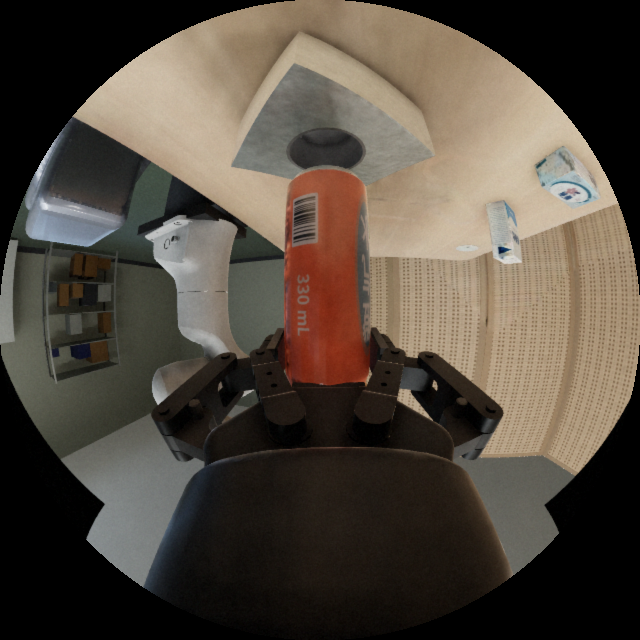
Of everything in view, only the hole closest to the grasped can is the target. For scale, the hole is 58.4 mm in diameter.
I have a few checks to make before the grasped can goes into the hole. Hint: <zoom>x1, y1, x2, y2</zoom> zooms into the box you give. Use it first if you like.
<zoom>160, 60, 540, 440</zoom>
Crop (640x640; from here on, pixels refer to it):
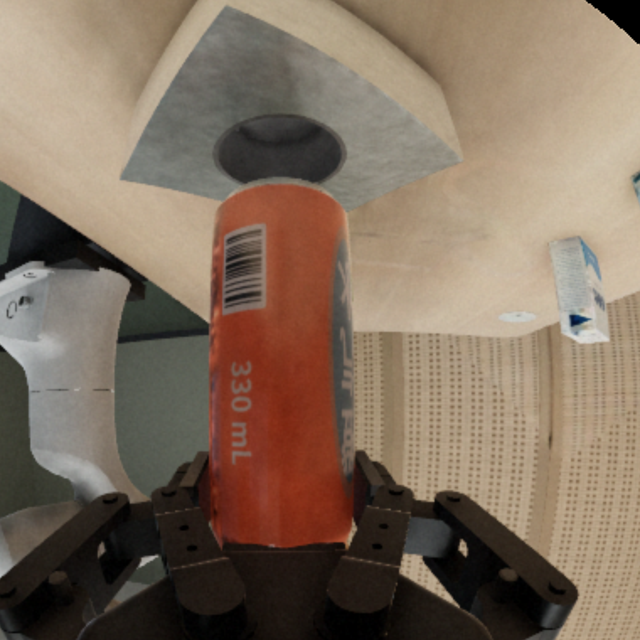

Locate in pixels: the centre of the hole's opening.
(279, 157)

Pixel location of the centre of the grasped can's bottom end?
(279, 207)

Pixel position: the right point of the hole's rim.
(341, 158)

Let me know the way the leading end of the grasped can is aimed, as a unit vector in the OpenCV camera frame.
[0.00, -1.00, -0.05]

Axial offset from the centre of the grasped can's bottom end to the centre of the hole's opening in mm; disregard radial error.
33.1 mm

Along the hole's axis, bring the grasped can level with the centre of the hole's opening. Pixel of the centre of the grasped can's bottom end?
(278, 152)

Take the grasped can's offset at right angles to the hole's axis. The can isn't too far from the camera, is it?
No, it isn't.

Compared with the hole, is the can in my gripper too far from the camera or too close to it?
It's too close to the camera.

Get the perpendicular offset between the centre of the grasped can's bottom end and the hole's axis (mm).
3.9
